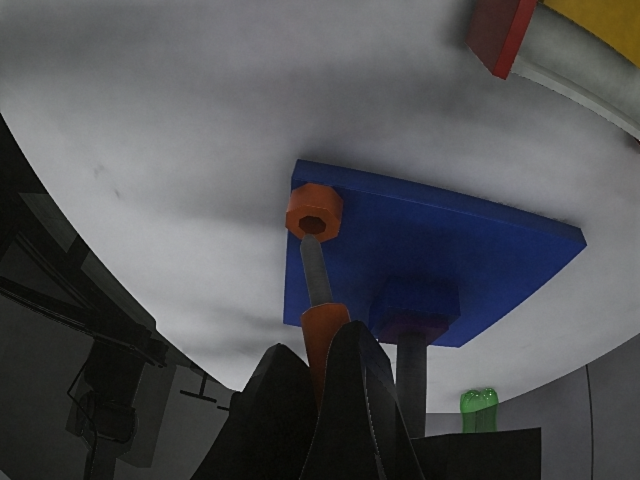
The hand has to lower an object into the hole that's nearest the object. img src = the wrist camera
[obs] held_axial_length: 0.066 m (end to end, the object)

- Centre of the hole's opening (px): [312, 225]
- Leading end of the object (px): [308, 236]
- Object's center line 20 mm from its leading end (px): [319, 288]
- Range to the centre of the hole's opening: 11.5 cm
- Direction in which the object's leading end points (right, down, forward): [-0.19, -0.83, 0.52]
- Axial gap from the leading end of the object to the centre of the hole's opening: 7 mm
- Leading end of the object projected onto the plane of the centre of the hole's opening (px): [311, 220]
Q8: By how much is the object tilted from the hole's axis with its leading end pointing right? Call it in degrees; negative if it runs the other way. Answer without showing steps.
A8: -19
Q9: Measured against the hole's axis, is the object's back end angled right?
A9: Yes
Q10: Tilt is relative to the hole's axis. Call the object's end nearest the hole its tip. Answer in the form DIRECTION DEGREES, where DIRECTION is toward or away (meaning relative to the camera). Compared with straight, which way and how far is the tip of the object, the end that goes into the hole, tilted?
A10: toward 3
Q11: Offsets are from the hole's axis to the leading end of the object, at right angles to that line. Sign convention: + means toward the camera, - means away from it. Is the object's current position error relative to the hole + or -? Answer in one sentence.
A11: The error is +.
